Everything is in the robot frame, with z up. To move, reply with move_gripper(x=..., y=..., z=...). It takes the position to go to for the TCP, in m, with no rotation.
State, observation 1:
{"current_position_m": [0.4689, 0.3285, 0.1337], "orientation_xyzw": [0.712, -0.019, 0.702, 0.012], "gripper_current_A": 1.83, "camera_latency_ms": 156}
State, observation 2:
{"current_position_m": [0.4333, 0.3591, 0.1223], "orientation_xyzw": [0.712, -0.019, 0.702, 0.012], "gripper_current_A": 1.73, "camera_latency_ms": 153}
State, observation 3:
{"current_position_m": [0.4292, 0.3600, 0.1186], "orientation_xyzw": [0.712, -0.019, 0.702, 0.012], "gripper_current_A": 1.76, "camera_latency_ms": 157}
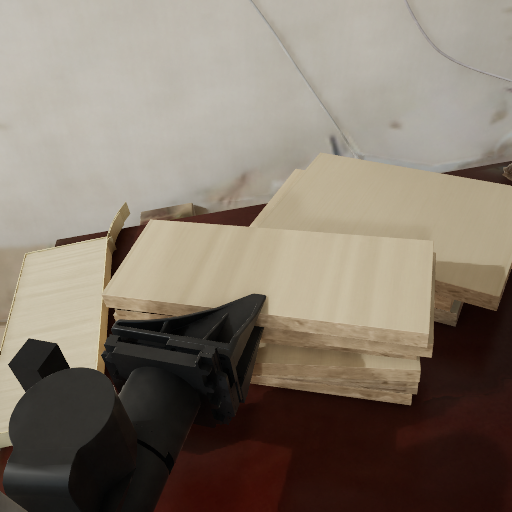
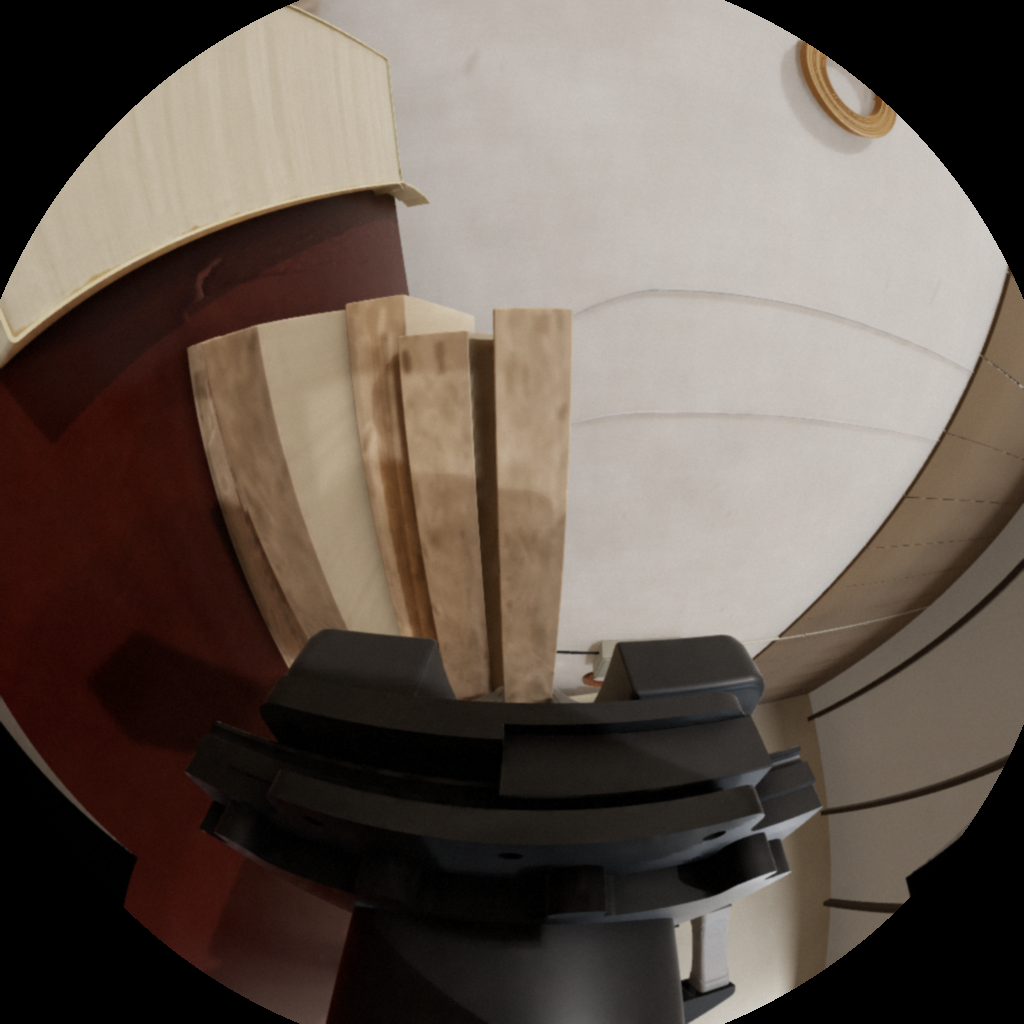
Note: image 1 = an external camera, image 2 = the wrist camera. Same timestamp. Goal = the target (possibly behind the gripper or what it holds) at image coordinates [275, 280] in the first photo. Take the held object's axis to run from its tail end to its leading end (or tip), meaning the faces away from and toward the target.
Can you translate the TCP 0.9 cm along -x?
move_gripper(x=0.4202, y=0.3600, z=0.1186)
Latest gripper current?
1.76 A
